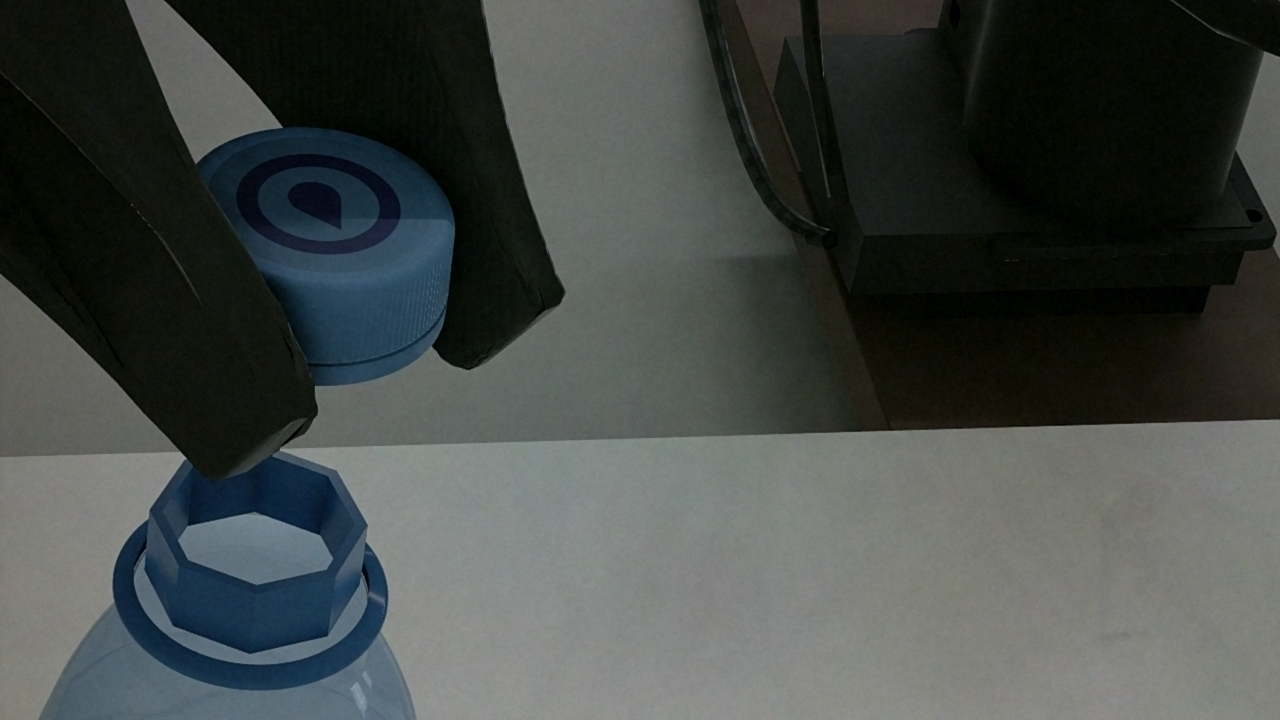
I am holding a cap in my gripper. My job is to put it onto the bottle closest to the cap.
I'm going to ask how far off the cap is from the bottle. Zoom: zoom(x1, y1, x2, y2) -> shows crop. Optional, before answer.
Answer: zoom(0, 20, 700, 720)
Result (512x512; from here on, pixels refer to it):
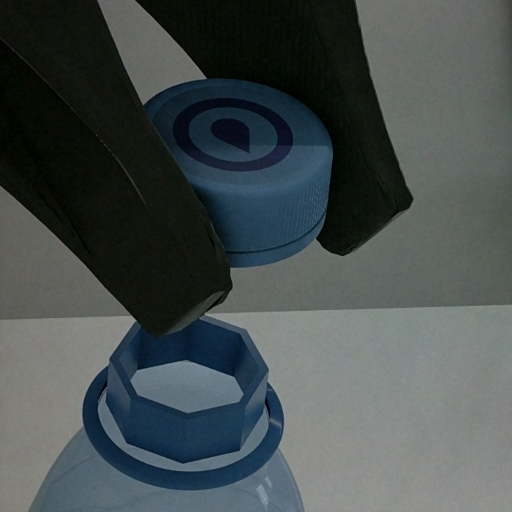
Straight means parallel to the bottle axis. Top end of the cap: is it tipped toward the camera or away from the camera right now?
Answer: away
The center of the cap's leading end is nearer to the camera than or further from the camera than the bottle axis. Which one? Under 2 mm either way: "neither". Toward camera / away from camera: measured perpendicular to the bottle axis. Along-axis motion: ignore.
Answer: neither
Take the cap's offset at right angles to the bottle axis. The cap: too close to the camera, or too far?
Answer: Too far
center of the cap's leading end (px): (224, 203)
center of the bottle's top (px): (189, 363)
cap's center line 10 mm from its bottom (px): (230, 151)
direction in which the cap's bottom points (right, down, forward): [-0.16, 0.77, 0.62]
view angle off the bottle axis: 47°
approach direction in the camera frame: [-0.15, 0.75, 0.65]
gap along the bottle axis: 33.1 mm
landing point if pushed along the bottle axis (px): (205, 359)
